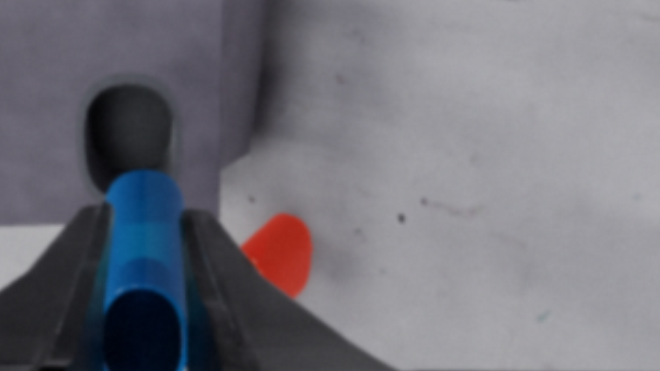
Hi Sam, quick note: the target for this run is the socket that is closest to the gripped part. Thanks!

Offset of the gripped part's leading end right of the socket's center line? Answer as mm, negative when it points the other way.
3.6

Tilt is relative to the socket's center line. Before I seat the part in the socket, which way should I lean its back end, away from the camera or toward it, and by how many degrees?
Toward the camera, by 2 degrees.

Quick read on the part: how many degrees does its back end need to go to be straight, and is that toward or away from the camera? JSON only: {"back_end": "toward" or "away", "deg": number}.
{"back_end": "toward", "deg": 2}

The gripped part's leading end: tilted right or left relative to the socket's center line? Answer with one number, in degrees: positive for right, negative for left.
1

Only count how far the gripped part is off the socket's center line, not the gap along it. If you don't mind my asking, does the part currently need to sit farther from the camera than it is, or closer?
farther

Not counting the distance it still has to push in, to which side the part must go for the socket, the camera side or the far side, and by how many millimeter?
To the far side, 5.6 mm.
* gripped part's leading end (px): (145, 226)
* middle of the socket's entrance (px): (129, 144)
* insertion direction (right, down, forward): [-0.02, -0.43, 0.90]
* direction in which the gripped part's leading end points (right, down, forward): [-0.01, -0.47, 0.88]
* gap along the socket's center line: 40.8 mm
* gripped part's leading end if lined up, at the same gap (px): (126, 249)
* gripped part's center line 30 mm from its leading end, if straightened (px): (145, 336)
